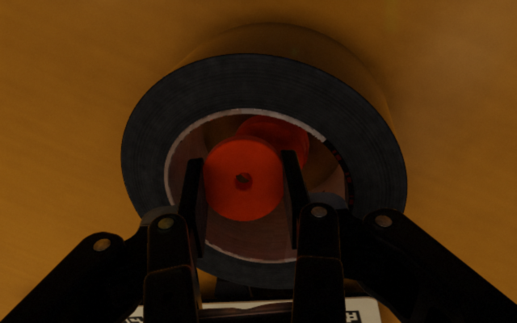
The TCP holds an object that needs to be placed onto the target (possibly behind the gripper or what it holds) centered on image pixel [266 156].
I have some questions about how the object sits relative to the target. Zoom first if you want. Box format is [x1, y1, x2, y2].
[130, 30, 340, 240]
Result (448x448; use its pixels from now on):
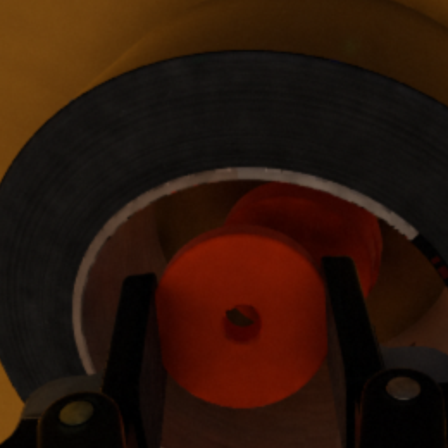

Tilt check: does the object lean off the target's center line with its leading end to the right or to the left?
left

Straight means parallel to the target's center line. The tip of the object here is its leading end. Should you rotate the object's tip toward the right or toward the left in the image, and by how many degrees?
Toward the right, 6.4°

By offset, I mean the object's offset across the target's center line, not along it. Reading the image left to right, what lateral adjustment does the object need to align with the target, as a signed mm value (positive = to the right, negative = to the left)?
+7 mm

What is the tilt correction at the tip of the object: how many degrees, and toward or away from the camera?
19.9° toward the camera
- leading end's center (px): (243, 309)
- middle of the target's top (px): (291, 270)
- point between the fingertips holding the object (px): (241, 300)
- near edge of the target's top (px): (314, 202)
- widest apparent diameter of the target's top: 162 px
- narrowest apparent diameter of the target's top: 134 px
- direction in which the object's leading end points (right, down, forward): [-0.03, -0.27, 0.96]
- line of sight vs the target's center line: 33.2°
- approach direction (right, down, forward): [0.17, -0.54, 0.83]
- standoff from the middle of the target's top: 16 mm
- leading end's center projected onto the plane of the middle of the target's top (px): (258, 267)
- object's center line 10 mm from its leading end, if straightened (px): (232, 338)
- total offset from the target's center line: 7 mm
